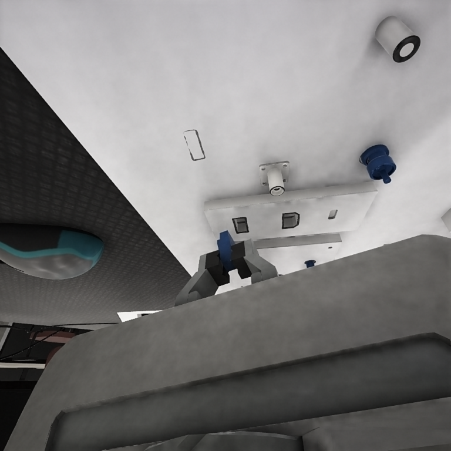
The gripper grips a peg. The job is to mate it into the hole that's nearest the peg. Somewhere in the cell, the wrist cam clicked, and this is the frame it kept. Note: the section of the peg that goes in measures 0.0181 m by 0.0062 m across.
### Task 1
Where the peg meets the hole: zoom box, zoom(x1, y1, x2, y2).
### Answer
zoom(170, 200, 270, 300)
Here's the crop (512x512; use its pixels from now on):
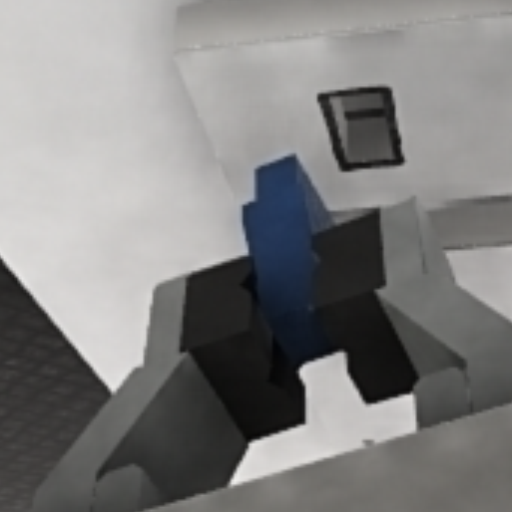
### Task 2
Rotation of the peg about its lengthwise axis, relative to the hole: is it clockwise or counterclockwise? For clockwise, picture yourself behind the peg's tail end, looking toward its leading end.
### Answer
Counterclockwise
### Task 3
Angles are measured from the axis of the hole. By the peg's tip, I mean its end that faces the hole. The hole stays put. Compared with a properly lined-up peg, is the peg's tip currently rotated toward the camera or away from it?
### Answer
The tip is rotated 21° away from the camera.
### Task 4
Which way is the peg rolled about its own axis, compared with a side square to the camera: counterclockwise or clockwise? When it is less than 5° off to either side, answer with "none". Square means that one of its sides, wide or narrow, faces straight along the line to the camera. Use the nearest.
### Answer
Counterclockwise
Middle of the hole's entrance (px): (363, 130)
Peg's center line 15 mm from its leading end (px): (305, 277)
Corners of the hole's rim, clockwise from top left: (329, 97), (381, 92), (395, 161), (346, 166)
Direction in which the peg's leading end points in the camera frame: [-0.03, -0.60, 0.80]
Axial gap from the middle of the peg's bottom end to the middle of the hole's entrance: 12.2 mm
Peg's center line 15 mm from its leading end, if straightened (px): (302, 301)
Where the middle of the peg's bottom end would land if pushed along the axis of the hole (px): (300, 133)
